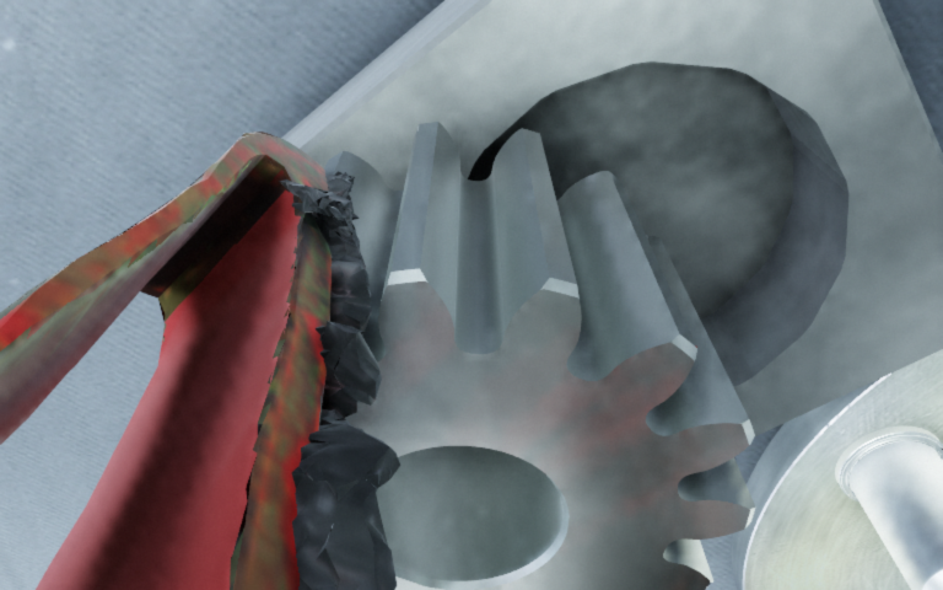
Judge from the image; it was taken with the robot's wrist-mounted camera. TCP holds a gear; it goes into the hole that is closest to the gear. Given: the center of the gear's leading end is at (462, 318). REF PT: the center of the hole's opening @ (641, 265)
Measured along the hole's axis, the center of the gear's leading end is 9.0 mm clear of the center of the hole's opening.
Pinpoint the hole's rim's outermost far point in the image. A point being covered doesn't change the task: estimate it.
(653, 413)

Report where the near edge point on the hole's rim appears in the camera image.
(625, 65)

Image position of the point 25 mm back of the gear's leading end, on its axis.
(459, 516)

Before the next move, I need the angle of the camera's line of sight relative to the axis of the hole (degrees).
31.8°

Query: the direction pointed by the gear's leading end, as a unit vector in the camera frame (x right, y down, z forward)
[0.00, -0.55, 0.84]

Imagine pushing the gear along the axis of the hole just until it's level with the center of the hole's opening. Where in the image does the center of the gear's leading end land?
(465, 274)

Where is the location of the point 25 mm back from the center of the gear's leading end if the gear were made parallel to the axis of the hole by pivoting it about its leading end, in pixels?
(450, 511)

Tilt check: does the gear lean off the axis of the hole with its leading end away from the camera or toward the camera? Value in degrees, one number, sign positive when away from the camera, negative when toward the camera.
-1.5

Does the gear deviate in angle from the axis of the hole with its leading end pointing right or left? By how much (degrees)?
Left, 1.0°

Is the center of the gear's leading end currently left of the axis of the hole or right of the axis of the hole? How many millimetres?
Left, 19.9 mm

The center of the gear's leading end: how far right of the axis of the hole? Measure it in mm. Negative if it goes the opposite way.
-19.9

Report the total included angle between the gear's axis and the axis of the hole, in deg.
1.8°
